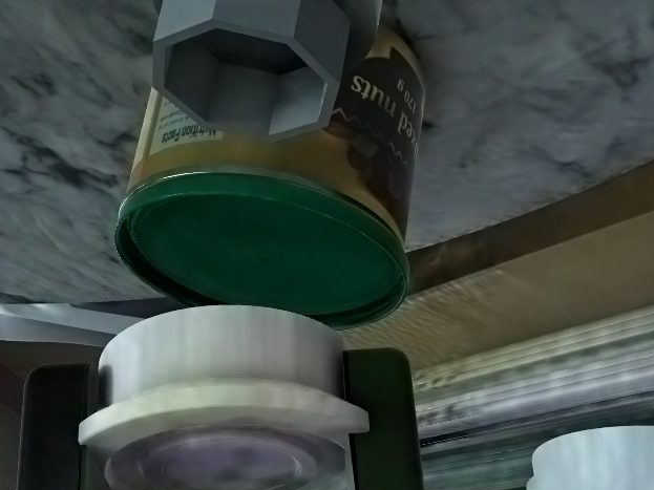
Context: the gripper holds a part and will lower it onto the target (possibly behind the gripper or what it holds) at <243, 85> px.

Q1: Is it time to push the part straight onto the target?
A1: No. Tilt the part's tail end 10 degrees to the left and 8 degrees further from the camera, pivoting on its leading end. Shift the part 0.47 cm to the left and 0.17 cm nearer to the camera. Then slide it straight on.
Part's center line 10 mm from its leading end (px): (230, 449)
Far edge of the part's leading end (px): (219, 422)
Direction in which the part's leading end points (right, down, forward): [-0.06, -0.90, 0.44]
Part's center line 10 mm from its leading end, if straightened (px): (213, 452)
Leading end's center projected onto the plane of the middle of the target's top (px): (280, 102)
